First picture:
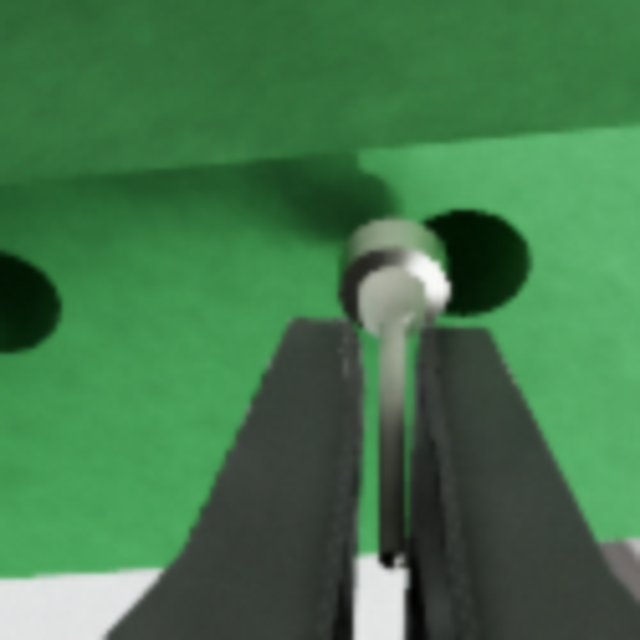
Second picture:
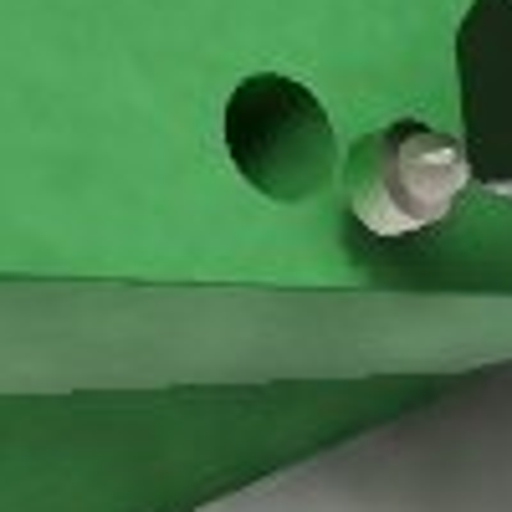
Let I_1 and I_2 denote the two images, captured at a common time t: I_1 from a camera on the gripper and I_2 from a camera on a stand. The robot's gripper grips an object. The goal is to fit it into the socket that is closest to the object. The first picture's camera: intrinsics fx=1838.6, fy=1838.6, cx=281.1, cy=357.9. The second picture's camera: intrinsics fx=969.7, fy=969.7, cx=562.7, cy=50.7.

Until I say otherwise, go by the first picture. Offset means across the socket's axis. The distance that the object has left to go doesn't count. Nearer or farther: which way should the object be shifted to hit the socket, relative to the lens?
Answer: Farther
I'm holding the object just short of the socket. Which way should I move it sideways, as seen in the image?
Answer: Right.
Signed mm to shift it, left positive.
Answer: -6 mm
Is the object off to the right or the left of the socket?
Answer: It's off to the left.
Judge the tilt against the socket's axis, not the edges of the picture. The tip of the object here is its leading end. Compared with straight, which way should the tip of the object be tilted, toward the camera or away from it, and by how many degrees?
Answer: Toward the camera, 3°
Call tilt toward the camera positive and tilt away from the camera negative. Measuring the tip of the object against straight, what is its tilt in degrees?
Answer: -3°
